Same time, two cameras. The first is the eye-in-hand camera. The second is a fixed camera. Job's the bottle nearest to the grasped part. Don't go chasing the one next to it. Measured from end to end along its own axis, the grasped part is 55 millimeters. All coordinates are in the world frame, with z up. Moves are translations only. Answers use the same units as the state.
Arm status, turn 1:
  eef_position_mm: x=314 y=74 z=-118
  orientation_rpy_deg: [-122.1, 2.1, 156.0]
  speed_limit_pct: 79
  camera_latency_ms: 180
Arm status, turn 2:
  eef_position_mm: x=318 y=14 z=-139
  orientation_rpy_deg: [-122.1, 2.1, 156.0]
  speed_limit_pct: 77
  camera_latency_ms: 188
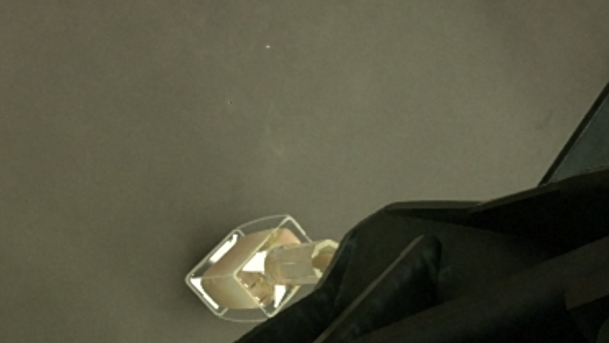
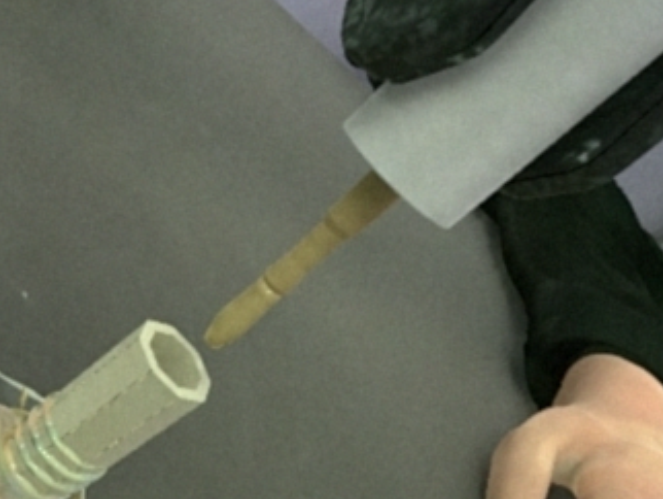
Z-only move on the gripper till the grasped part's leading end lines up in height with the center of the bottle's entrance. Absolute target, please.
x=318 y=14 z=-141
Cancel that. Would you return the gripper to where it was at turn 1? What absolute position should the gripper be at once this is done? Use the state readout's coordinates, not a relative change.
x=314 y=74 z=-118
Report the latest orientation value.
[-122.1, 2.1, 156.0]
